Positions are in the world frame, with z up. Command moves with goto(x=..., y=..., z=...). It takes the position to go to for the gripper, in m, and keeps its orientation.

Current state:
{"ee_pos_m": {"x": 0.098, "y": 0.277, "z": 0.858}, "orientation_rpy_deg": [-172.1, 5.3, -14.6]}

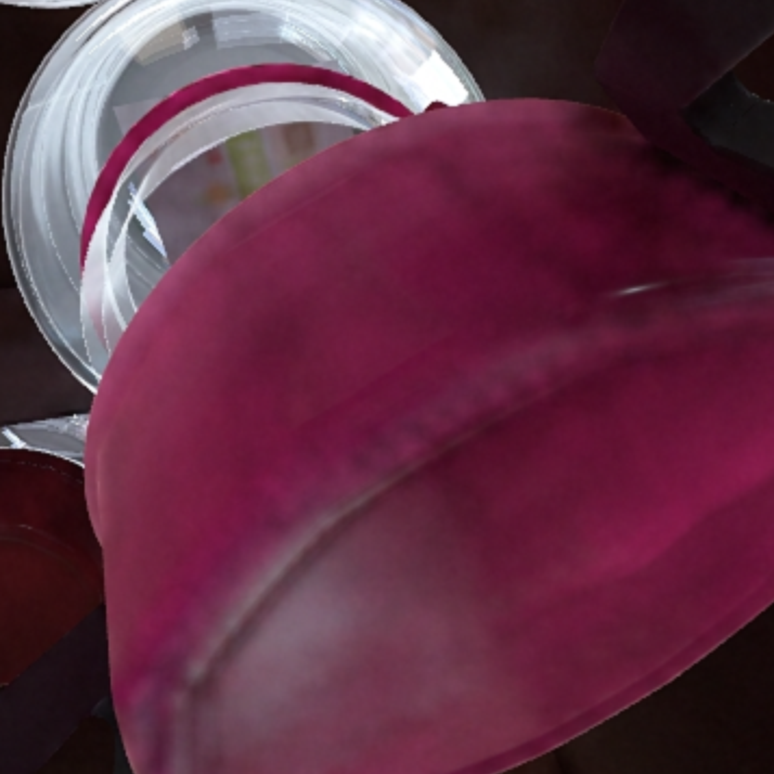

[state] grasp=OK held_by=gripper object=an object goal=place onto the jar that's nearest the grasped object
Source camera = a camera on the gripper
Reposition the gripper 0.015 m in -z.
goto(x=0.098, y=0.277, z=0.843)
